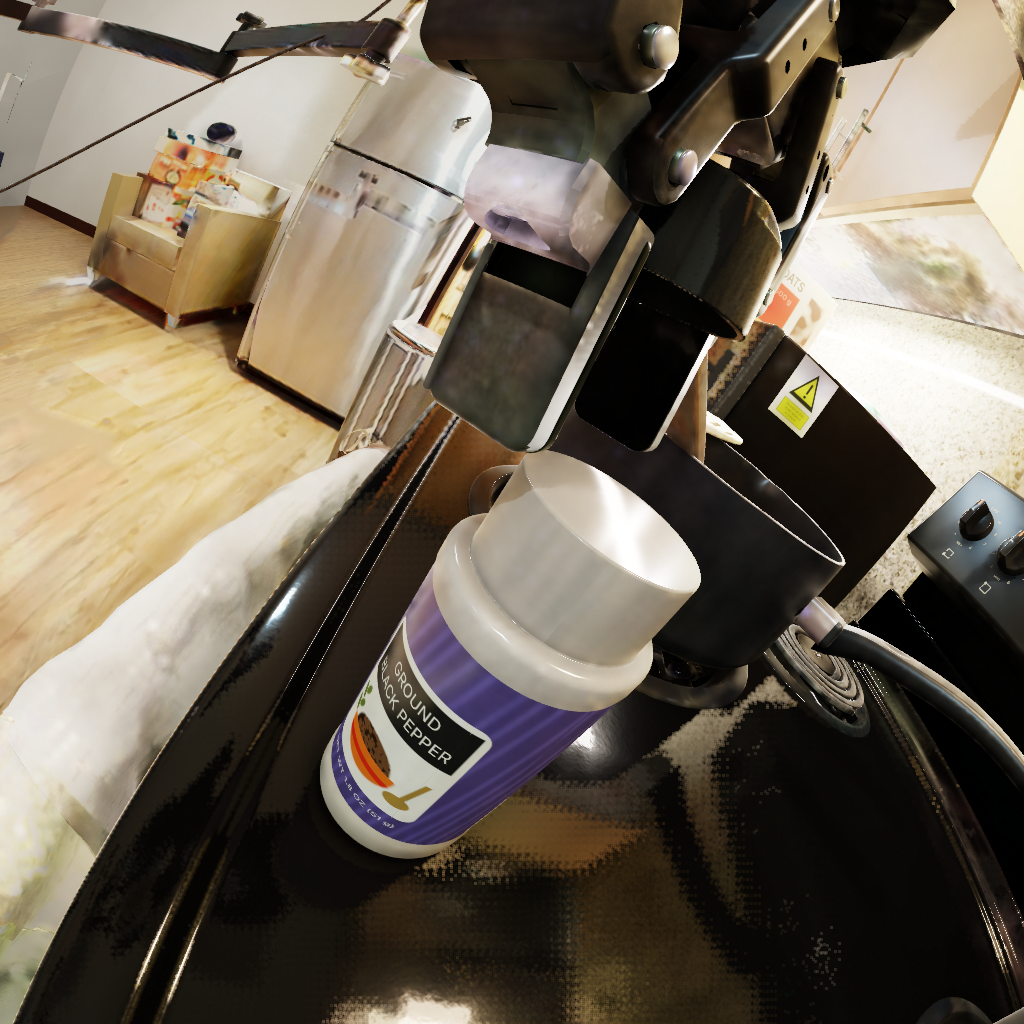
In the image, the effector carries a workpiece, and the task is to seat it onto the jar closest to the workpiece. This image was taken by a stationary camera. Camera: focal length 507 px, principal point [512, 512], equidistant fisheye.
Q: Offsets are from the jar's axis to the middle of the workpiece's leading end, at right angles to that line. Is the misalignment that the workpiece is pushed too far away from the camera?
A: Yes
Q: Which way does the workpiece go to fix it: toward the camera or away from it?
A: Toward the camera, 11.7 mm.
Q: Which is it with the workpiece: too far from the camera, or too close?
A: Too far from the camera, 11.7 mm.
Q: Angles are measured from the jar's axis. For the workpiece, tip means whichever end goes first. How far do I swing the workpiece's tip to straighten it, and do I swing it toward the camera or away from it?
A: 2.9°, away from the camera
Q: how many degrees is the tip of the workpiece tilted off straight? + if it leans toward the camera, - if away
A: +2.9°
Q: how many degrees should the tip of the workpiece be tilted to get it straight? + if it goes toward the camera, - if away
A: -2.9°
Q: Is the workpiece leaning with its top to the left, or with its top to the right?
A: Top to the left
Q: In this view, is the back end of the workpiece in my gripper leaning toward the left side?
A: Yes
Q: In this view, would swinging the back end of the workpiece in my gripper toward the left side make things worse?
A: Yes
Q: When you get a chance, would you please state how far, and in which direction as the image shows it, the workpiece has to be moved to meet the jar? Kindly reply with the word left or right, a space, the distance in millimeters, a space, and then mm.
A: right 20.4 mm
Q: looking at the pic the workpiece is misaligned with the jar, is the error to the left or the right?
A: to the left
